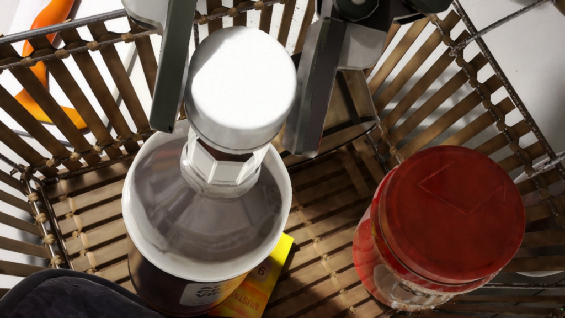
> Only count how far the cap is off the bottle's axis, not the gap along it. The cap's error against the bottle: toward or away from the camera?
Away
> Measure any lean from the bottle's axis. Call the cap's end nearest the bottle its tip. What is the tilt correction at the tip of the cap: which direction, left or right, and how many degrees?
Right, 2°
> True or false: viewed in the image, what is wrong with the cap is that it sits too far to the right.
False
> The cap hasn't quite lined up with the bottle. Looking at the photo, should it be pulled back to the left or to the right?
It should be pulled back to the right.
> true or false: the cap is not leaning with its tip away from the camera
false
